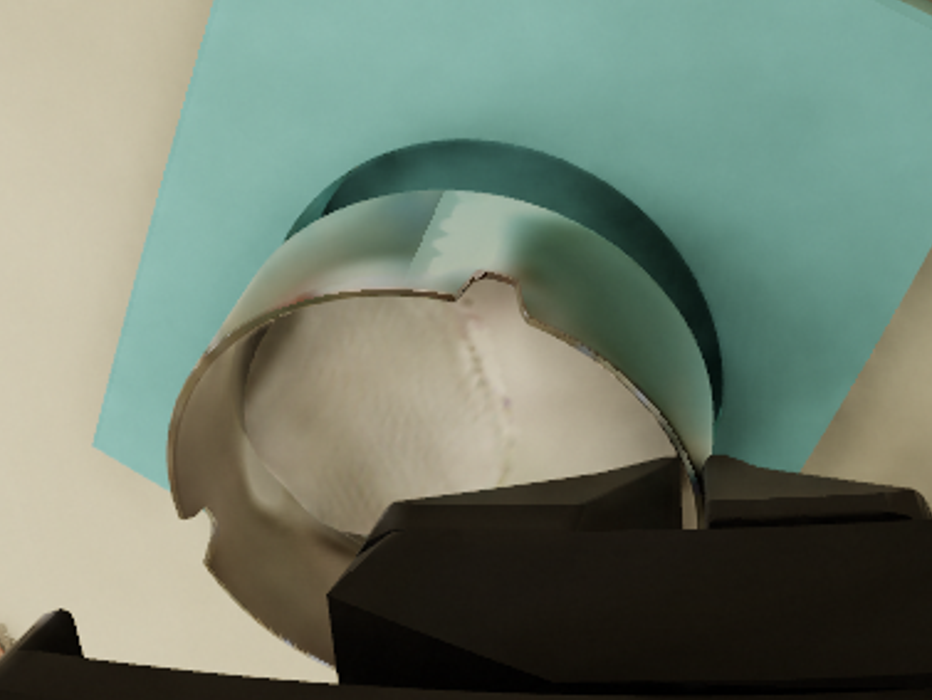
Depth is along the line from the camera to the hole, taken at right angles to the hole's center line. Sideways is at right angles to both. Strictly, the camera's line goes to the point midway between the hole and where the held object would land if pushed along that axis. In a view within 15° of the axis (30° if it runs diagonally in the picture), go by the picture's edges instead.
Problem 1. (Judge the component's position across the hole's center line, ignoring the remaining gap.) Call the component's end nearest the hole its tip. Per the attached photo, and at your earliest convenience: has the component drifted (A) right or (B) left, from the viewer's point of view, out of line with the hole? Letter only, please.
A
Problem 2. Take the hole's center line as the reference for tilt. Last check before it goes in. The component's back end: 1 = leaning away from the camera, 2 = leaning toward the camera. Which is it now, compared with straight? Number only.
1
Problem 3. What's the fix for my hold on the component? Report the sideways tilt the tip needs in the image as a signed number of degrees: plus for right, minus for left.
9.9°
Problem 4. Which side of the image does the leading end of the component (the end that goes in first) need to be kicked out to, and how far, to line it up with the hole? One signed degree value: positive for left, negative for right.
-9.9°
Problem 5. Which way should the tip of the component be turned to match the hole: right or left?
Right
